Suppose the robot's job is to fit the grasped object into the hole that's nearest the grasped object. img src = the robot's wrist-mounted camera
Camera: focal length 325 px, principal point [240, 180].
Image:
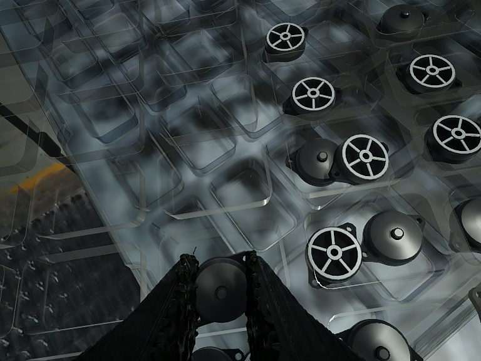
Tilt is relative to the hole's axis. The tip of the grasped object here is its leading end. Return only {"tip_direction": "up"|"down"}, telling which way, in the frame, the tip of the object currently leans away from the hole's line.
{"tip_direction": "up"}
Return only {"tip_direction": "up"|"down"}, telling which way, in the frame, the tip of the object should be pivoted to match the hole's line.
{"tip_direction": "down"}
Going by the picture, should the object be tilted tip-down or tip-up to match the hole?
tip-down
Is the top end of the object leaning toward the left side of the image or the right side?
Right side
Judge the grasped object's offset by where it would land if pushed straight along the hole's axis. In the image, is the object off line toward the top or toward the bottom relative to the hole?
Toward the bottom
